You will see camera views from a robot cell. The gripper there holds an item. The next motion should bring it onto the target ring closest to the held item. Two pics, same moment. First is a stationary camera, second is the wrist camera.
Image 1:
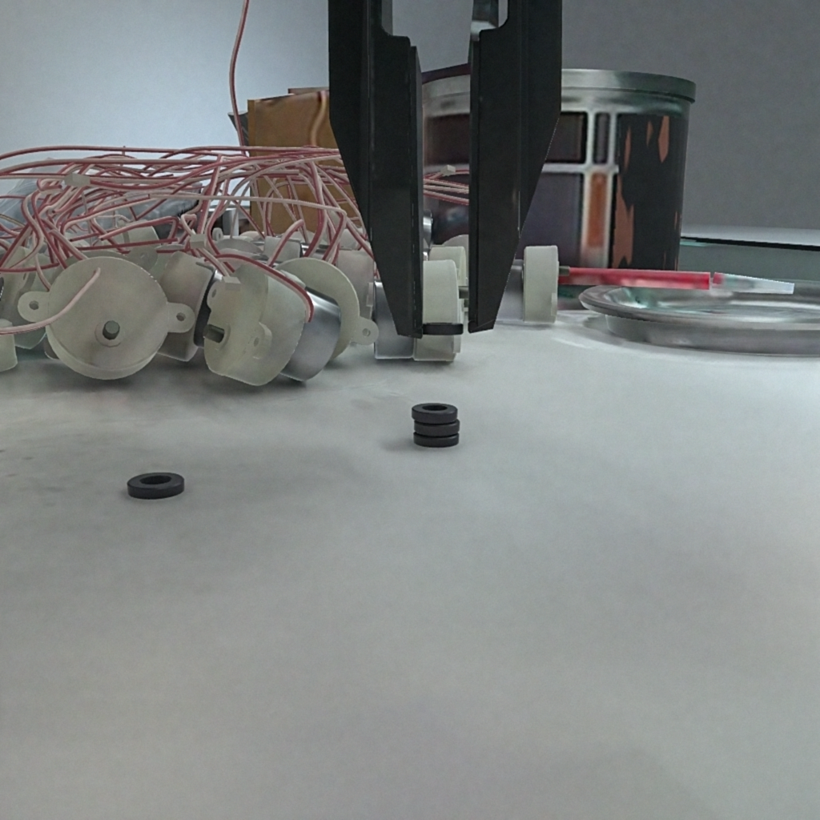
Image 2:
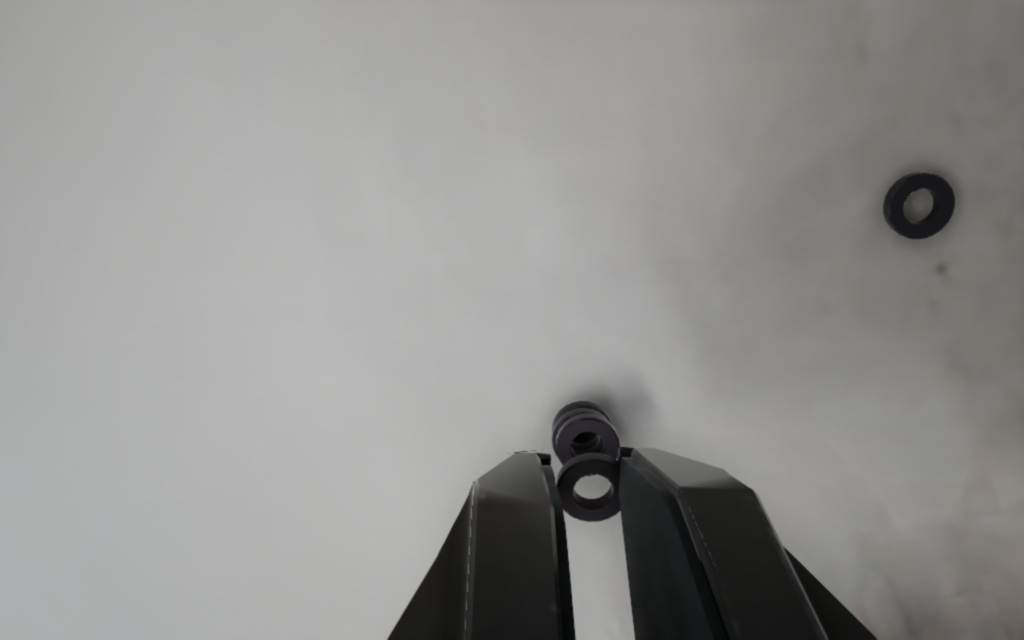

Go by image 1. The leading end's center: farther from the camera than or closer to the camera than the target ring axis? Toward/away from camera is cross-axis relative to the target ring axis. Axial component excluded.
Closer

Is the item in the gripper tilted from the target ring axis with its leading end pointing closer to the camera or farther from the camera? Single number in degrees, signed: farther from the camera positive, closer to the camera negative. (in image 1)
-5

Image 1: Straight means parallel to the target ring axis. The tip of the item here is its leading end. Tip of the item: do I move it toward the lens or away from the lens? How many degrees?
Away from the lens, 5°

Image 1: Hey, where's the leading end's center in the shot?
(439, 334)

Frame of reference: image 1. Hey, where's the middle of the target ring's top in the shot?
(434, 407)

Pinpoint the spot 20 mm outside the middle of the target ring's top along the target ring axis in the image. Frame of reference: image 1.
(436, 309)

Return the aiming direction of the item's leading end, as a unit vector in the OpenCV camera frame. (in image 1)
[-0.01, 0.99, 0.13]

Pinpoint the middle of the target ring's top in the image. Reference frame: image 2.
(588, 448)

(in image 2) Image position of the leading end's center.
(591, 482)

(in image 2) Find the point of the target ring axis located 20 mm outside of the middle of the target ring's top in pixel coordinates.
(600, 516)

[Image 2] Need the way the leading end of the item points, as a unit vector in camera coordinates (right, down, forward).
[0.01, -0.37, 0.93]

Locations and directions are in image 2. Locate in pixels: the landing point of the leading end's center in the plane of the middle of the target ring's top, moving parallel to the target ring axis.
(583, 433)

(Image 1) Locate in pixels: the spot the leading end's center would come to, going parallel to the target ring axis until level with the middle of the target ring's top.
(438, 410)
